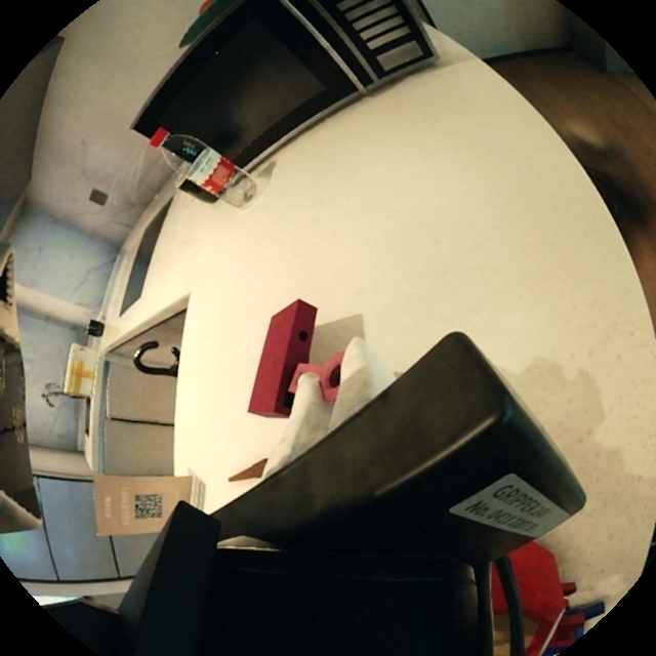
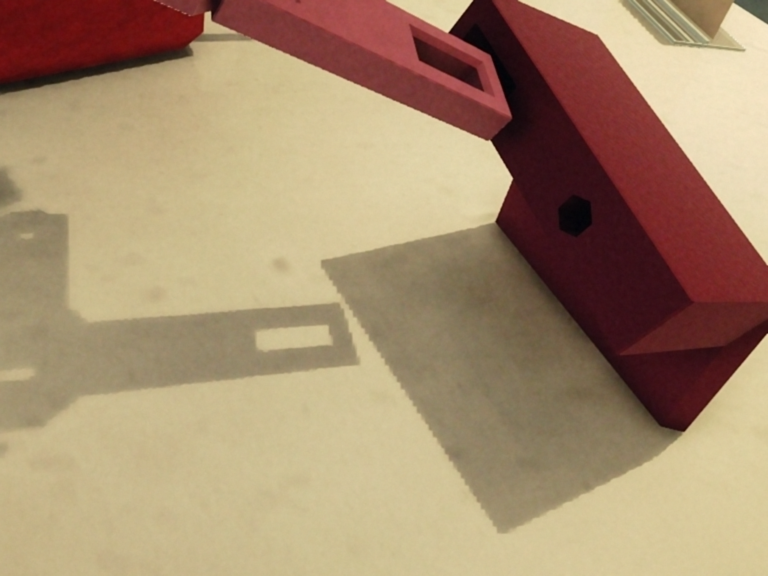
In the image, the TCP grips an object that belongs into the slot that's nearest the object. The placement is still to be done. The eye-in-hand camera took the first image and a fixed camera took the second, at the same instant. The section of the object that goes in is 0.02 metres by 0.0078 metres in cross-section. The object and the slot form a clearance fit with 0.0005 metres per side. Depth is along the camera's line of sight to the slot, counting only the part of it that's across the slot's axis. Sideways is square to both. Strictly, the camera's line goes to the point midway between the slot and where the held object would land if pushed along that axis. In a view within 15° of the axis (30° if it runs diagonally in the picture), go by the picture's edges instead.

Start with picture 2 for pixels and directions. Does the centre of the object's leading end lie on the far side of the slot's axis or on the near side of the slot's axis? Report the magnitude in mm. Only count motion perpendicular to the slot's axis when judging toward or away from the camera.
8 mm to the near side
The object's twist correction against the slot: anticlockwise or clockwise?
The twist correction is anticlockwise.
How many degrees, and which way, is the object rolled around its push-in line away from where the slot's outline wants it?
4° clockwise.
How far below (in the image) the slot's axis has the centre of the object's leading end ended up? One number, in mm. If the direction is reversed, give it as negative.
6
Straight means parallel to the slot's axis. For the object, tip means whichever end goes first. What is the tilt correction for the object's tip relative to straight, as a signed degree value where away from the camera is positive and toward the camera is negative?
+11°
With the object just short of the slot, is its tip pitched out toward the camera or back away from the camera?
Out toward the camera
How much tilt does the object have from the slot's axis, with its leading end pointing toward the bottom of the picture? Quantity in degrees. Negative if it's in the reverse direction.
8
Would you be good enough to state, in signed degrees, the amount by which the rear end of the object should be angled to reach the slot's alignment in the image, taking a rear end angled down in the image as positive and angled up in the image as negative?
+8°
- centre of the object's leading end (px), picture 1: (298, 379)
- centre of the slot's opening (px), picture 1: (291, 393)
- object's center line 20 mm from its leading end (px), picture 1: (313, 381)
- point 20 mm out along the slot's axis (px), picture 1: (308, 390)
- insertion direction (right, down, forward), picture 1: [-0.61, 0.27, 0.74]
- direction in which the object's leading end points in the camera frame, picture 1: [-0.55, 0.07, 0.83]
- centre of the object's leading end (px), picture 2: (489, 98)
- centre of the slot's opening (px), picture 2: (483, 68)
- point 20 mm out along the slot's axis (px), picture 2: (420, 48)
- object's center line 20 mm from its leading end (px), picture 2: (418, 63)
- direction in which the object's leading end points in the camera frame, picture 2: [0.80, 0.20, 0.56]
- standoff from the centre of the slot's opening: 4 mm
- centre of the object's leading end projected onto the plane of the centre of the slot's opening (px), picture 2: (500, 101)
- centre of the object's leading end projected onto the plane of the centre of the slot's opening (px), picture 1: (295, 379)
